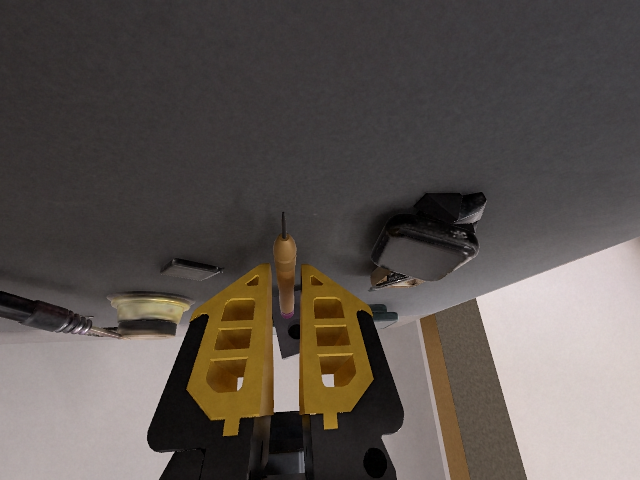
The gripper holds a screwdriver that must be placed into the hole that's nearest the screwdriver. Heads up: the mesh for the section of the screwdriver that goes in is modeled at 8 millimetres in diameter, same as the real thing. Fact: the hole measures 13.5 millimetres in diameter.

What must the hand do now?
Tilt the screwdriver's tail end 9° toward the bottom of the picture, pivoting on its leading end. Move the screwdriver 6.9 mm right and 6.2 mm toward the bottom of the picture. Then guide it straight in.
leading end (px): [287, 312]
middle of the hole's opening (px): [297, 329]
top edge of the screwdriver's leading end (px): [287, 306]
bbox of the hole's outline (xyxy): [287, 319, 307, 339]
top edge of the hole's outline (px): [297, 319]
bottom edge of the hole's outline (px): [297, 339]
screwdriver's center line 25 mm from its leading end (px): [286, 297]
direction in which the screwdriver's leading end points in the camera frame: [-0.09, 0.54, 0.83]
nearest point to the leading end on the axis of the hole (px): [298, 323]
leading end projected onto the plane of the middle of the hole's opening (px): [287, 319]
